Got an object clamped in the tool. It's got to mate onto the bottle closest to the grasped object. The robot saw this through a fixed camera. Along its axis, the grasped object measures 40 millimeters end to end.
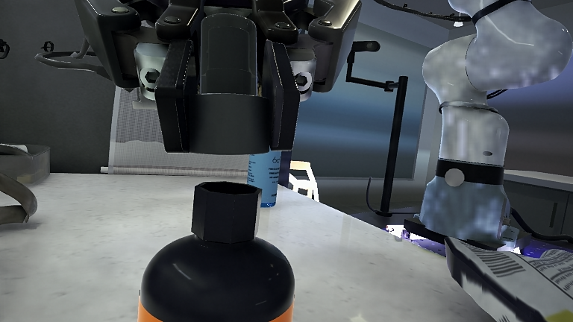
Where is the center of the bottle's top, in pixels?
(229, 187)
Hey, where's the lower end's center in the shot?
(229, 152)
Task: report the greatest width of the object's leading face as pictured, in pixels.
83 px
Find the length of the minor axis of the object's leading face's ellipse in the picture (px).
6 px
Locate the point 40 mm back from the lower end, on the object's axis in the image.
(229, 22)
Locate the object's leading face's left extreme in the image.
(186, 151)
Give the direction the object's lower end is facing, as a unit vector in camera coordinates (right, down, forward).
[-0.02, 1.00, 0.10]
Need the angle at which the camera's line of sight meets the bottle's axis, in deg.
78 deg
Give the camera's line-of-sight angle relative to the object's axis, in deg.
86 deg
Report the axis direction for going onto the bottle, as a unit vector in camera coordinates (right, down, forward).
[-0.11, 0.99, 0.10]
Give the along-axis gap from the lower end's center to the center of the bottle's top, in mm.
11 mm
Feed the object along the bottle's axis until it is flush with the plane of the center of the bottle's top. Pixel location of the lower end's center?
(226, 184)
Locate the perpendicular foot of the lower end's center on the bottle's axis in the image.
(232, 153)
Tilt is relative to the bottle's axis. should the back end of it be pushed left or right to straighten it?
right
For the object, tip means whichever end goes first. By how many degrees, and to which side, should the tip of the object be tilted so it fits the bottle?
5° to the left
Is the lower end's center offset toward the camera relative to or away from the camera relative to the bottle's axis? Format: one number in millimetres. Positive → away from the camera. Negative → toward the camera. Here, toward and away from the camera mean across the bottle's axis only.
5
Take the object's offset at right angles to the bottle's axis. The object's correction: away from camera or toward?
Toward the camera.
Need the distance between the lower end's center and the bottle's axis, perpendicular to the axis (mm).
5 mm
